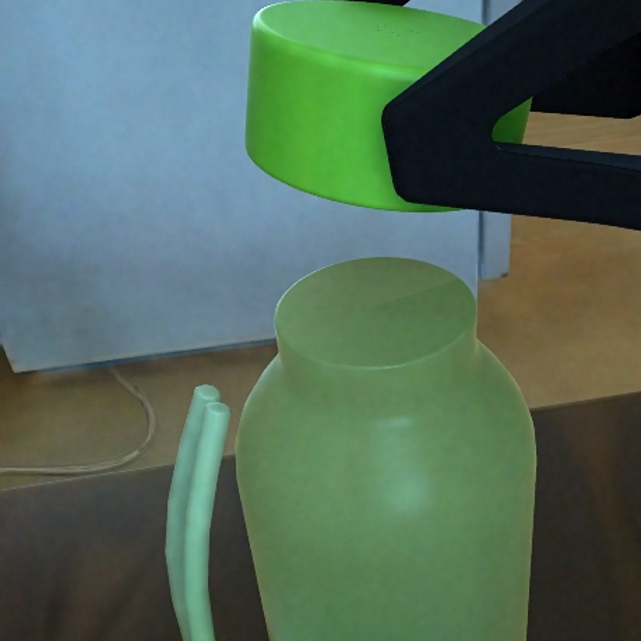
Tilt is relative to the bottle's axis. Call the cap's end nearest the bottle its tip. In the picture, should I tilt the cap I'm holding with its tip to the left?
No
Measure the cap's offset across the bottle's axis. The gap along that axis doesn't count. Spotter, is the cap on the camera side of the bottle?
Yes
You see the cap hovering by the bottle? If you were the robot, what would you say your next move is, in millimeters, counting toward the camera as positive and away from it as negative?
-1.6 mm
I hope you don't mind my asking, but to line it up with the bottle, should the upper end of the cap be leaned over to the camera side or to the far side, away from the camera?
Camera side
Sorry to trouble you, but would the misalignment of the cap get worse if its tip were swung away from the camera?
No
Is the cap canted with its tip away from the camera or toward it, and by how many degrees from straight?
Tip toward the camera, 5°
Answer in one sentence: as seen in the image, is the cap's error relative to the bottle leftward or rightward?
Its error is rightward.
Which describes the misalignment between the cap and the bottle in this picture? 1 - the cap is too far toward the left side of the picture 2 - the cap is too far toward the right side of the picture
2
